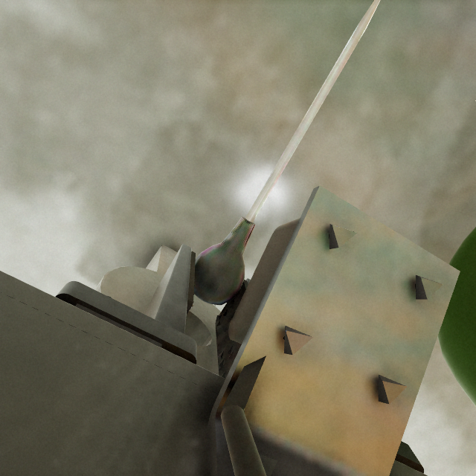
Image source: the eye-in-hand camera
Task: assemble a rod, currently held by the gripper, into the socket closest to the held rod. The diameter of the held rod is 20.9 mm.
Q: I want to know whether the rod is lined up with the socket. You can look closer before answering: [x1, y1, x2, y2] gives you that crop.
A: [110, 140, 370, 400]
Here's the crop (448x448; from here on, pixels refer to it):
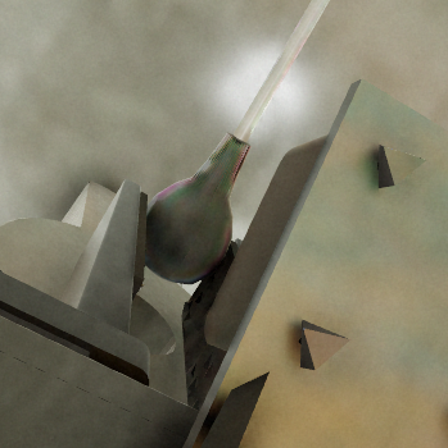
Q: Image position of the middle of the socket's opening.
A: (130, 316)
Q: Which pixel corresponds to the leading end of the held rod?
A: (160, 273)
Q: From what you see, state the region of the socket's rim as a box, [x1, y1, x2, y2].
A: [84, 280, 175, 354]
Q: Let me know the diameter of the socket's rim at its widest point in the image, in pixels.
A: 108 px
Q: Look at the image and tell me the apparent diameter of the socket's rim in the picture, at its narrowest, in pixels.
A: 46 px
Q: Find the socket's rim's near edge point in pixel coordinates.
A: (116, 336)
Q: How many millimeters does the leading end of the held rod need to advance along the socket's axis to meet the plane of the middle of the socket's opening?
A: 13.5 mm
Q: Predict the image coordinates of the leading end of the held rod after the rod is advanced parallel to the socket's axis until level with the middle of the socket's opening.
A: (127, 318)
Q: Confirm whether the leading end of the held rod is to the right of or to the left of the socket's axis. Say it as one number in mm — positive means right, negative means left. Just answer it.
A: -0.4
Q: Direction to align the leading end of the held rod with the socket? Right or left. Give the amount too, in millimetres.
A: Right, 0.4 mm
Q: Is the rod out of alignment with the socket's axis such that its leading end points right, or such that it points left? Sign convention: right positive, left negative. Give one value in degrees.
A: 6
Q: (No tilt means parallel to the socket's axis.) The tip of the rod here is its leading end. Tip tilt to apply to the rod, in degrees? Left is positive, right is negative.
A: +6°
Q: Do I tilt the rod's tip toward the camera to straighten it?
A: No.
